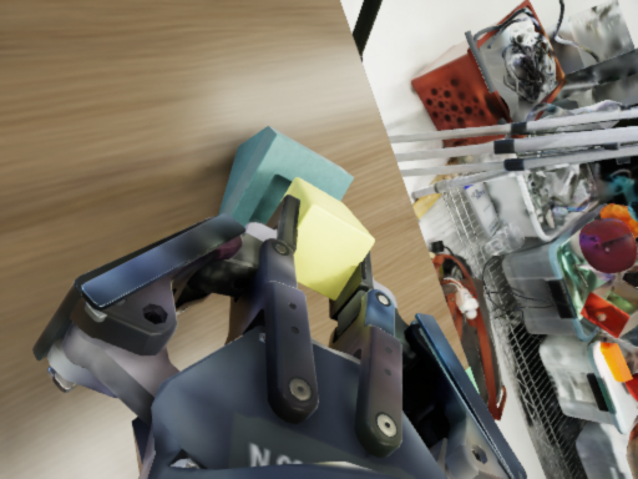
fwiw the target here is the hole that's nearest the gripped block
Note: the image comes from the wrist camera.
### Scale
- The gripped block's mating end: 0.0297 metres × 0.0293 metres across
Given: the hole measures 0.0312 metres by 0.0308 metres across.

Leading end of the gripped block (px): [305, 215]
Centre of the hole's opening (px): [286, 210]
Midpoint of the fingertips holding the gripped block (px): [315, 232]
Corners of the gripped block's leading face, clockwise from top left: [295, 175], [345, 204], [315, 254], [265, 227]
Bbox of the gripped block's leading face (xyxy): [265, 175, 345, 254]
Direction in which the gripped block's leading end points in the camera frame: [-0.15, -0.30, 0.94]
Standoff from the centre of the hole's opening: 25.2 mm
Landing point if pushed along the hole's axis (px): [295, 200]
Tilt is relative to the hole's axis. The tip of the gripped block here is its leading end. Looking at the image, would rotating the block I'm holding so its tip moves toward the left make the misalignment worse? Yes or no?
No
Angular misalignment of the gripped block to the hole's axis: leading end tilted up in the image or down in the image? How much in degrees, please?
Down, 5 deg
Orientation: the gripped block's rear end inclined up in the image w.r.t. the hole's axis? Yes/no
Yes
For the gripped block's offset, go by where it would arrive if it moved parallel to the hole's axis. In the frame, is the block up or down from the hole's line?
It's up from the line in the frame.
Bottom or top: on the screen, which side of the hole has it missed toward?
top
